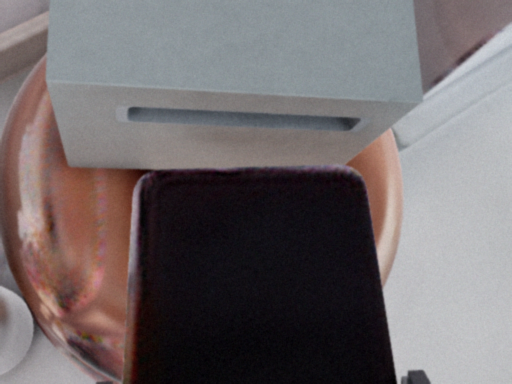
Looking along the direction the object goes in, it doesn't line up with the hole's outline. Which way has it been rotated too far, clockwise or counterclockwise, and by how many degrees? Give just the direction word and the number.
counterclockwise 11
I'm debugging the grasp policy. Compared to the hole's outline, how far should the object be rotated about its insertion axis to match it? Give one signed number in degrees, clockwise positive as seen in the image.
11°
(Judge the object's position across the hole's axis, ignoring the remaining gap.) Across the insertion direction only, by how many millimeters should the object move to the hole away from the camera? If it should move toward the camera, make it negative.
+2.6 mm
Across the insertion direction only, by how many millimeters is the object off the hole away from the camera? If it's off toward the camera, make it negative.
-2.6 mm
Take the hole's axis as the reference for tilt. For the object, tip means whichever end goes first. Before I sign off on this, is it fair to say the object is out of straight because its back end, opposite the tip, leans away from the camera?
No
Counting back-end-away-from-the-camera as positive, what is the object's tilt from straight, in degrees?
-15 degrees
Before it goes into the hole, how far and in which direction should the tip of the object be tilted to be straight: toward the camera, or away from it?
15° toward the camera
